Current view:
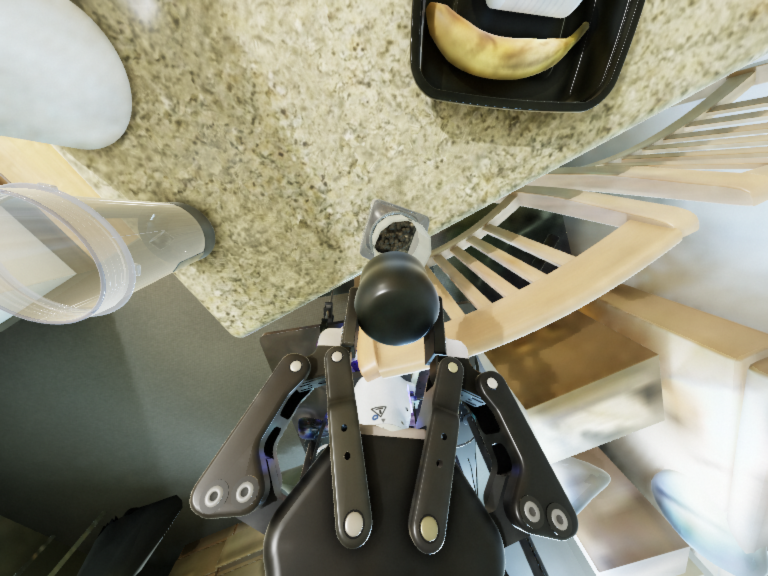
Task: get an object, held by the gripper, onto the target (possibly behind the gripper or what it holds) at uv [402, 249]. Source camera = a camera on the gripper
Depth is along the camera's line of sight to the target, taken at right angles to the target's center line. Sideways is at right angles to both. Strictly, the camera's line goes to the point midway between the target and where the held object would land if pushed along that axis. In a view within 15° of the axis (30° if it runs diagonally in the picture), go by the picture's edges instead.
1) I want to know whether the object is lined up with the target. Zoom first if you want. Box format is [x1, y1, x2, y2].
[280, 210, 480, 410]
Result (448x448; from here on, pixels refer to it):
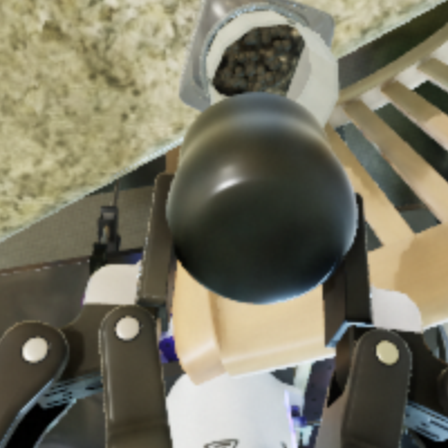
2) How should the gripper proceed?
Tilt the object's tail end 6 degrees right and 8 degrees towards the camera, pivoting on its leading end. Move the object 14.3 mm right and 17.4 mm towards the camera. Then push it straight on.
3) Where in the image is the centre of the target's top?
(274, 87)
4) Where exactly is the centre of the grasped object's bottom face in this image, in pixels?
(255, 163)
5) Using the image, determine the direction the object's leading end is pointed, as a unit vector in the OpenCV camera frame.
[-0.02, -0.51, 0.86]
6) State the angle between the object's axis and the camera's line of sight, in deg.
30
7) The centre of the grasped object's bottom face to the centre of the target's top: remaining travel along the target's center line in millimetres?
Can't tell exactly from nearly end-on: roughly 4 to 21 mm. A look from the side would settle it.
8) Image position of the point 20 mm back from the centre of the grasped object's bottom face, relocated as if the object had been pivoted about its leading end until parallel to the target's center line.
(262, 188)
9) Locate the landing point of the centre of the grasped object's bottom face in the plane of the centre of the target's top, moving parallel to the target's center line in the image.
(252, 155)
